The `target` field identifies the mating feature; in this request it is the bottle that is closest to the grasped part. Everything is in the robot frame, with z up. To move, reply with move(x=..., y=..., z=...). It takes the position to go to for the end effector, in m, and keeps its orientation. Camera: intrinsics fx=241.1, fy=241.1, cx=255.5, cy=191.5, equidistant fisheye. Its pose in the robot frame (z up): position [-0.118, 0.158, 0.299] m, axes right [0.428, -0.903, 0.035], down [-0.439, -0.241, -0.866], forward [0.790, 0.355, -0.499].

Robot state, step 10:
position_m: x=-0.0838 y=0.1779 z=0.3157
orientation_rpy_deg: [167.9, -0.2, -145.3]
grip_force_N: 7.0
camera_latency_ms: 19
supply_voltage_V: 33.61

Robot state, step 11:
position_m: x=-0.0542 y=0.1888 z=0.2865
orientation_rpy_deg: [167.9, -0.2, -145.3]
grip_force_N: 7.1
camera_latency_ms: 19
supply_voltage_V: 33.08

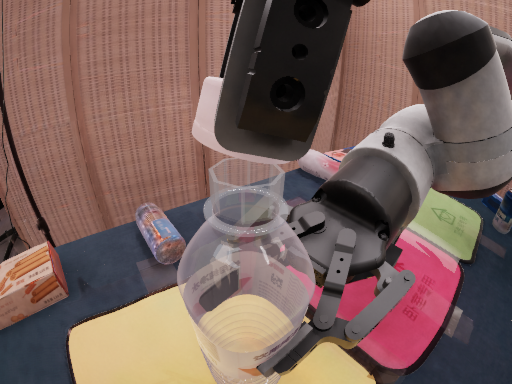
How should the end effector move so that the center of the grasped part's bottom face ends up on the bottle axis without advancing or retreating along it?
move(x=-0.0498, y=0.1896, z=0.2865)
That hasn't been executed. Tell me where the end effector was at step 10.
x=-0.0838 y=0.1779 z=0.3157
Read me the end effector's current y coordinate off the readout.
0.1888
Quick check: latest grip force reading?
7.1 N
